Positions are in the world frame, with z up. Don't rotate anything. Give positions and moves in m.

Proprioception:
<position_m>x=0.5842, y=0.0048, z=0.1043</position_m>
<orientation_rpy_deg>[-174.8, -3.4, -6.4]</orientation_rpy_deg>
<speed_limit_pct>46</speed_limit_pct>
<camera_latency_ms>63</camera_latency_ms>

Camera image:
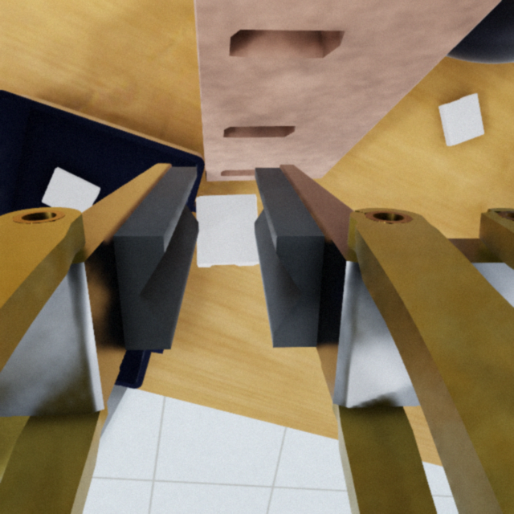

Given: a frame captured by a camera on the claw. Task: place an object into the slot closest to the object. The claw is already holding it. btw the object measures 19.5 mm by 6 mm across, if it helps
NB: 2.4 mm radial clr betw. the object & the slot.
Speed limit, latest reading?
46%
